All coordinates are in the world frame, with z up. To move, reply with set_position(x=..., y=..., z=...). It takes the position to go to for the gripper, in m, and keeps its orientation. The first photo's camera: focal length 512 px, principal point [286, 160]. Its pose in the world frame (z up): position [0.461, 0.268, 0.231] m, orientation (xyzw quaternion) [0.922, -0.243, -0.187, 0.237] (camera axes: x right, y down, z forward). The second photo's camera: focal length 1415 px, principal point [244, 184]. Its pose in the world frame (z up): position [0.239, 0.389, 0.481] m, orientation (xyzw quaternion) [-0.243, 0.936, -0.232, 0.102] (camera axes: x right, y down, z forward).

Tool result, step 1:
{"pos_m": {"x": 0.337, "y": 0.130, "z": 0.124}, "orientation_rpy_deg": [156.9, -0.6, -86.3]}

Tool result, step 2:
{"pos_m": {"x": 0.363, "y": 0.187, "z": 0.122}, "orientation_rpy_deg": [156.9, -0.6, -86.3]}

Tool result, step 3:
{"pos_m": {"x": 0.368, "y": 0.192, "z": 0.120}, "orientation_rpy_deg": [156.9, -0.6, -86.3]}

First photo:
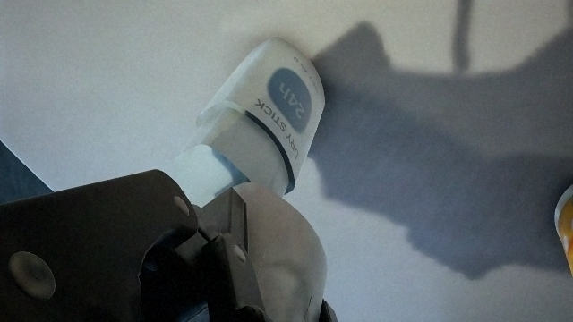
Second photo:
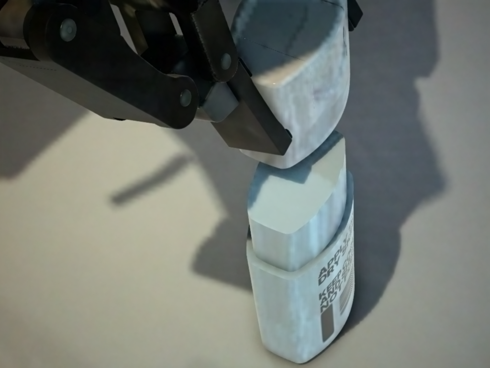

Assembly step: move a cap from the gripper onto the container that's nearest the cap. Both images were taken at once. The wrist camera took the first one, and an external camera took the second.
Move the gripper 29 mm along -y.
set_position(x=0.368, y=0.163, z=0.120)
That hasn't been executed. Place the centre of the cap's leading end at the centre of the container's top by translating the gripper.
set_position(x=0.357, y=0.210, z=0.113)
